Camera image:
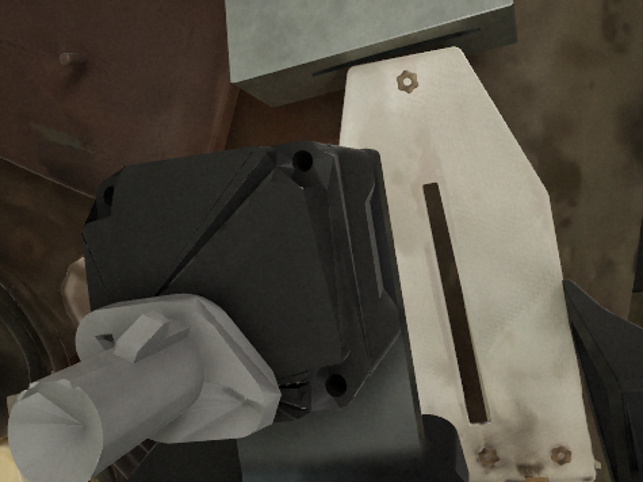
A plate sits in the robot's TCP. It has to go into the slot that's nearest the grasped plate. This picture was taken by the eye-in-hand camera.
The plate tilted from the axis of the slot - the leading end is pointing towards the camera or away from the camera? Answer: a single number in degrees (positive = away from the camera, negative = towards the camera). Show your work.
If it were straight, the plate would be seen about 62° from end-on
It's seen about 85° from end-on
Its back end leans 85 - 62 = 23° away from the camera, so its leading end points towards the camera
=> -23
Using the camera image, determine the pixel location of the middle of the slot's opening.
(392, 52)
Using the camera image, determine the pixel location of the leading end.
(399, 55)
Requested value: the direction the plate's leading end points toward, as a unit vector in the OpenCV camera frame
[-0.21, -0.97, -0.11]
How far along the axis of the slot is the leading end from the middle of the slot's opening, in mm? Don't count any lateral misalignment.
1.8 mm
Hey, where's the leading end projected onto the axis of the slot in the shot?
(393, 56)
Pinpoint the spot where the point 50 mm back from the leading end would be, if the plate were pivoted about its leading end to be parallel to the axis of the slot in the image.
(424, 198)
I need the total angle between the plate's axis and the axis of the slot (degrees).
22°
